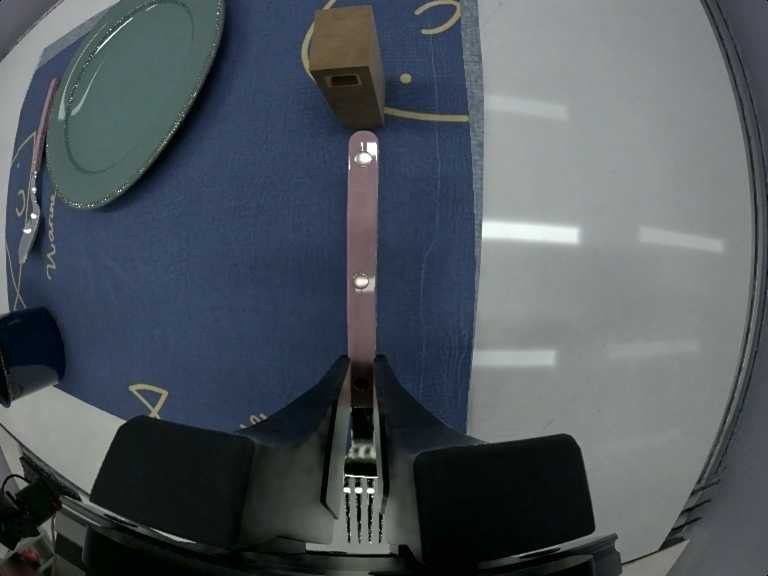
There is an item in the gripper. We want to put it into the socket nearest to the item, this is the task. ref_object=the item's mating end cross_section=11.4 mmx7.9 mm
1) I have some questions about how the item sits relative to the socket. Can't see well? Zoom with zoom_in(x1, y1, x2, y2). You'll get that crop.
zoom_in(280, 40, 470, 230)
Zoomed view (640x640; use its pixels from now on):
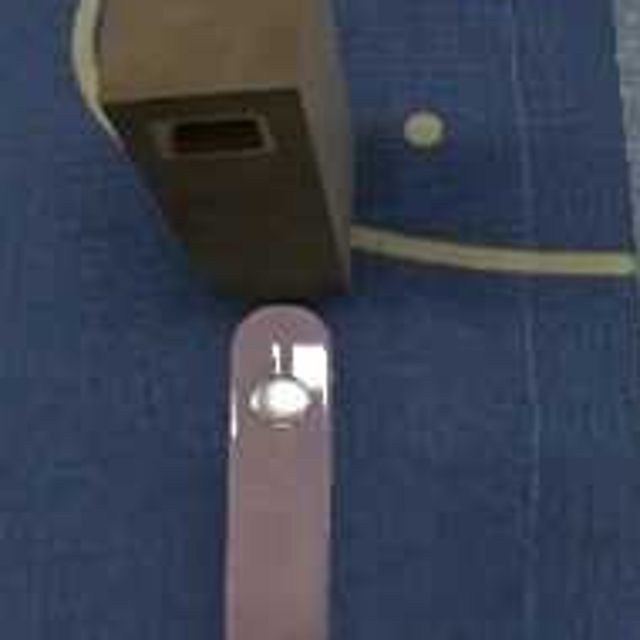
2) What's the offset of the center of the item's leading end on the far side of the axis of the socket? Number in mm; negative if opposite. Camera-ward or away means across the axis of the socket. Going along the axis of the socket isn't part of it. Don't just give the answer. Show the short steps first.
Leading end at (284, 311), socket at (212, 137)
Gap along the axis ≈ 25.3 mm
Pushed straight in, it lands at (290, 127)
Its miss has a component of 12.6 px closer to the camera
Scale that way ≈ 3.81 px/mm
Offset = 12.6 / 3.81 = 3.3 mm
Answer: -3.3
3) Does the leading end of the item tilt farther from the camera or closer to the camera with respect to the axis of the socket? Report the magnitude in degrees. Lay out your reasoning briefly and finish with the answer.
If it were straight, the item would be seen about 70° from end-on
It's seen about 77° from end-on
Its rear end leans 77 - 70 = 7° farther from the camera, so its leading end points closer to the camera
Answer: closer, 7°
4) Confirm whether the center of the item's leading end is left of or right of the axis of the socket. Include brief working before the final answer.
Leading end at (284, 311), socket at (212, 137)
Gap along the axis ≈ 25.3 mm
Pushed straight in, it lands at (290, 127)
Its miss has a component of 77.7 px right
Scale that way ≈ 8.2 px/mm
Offset = 77.7 / 8.2 = 9.5 mm
Answer: right
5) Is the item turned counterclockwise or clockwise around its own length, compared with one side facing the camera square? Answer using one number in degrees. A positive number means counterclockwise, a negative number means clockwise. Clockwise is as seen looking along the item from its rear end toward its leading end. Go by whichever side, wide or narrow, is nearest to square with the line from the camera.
3
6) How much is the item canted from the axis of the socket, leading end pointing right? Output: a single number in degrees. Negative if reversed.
-1
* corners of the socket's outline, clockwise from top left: (155, 125), (255, 117), (266, 150), (172, 156)
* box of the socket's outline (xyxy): [155, 117, 266, 156]
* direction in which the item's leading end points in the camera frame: [0.02, -0.97, -0.23]
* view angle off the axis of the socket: 61°
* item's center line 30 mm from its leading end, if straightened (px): (277, 562)
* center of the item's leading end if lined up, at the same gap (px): (202, 319)
